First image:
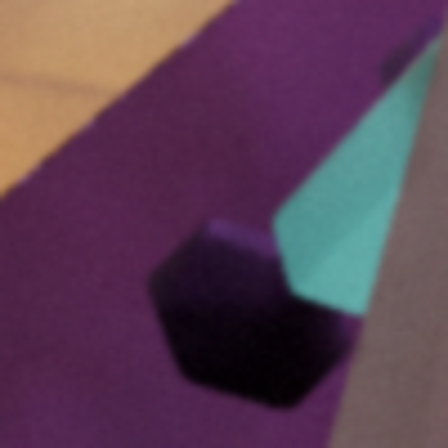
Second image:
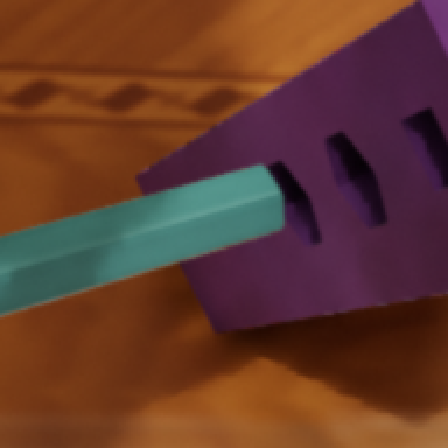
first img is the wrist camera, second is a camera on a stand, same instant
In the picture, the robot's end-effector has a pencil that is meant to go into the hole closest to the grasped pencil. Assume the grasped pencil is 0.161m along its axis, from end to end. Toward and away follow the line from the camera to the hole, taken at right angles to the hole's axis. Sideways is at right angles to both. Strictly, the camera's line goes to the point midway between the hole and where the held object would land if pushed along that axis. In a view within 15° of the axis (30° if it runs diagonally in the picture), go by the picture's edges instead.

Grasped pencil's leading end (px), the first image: (340, 244)
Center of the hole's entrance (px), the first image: (250, 312)
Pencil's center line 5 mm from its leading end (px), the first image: (366, 217)
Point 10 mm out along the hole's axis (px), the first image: (299, 223)
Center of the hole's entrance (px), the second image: (355, 180)
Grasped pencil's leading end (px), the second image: (267, 199)
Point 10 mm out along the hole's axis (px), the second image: (284, 217)
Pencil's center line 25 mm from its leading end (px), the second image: (70, 256)
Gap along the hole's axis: 10.8 mm
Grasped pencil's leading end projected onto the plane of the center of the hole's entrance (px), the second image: (344, 160)
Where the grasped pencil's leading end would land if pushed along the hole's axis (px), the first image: (285, 340)

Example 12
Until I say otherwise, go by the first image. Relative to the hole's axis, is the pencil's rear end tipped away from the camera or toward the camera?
Toward

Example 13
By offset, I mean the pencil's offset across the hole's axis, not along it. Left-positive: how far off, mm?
-2.7 mm

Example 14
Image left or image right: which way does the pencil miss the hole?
Image right

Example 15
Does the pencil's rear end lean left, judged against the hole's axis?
No

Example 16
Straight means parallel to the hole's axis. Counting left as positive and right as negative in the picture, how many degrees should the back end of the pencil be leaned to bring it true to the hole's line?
7°
